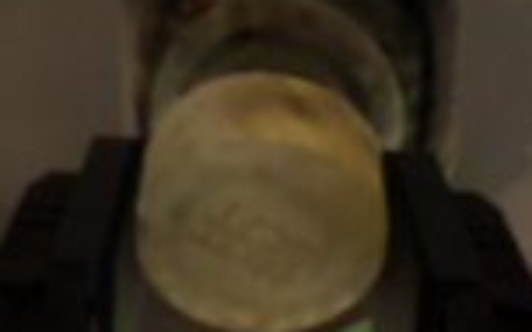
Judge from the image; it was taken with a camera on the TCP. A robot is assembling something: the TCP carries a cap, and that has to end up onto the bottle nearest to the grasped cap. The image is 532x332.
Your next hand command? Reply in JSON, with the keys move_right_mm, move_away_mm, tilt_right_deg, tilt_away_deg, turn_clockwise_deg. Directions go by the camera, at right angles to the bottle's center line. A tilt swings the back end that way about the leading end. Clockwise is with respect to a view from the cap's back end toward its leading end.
{"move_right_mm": -0.3, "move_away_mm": -0.3, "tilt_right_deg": -9, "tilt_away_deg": -14, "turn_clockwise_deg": 0}
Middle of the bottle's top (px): (264, 151)
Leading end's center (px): (262, 170)
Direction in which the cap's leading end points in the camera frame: [0.01, -0.47, 0.88]
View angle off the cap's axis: 34°
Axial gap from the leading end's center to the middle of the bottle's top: 6.6 mm
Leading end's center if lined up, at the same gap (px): (260, 167)
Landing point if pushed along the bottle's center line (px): (266, 154)
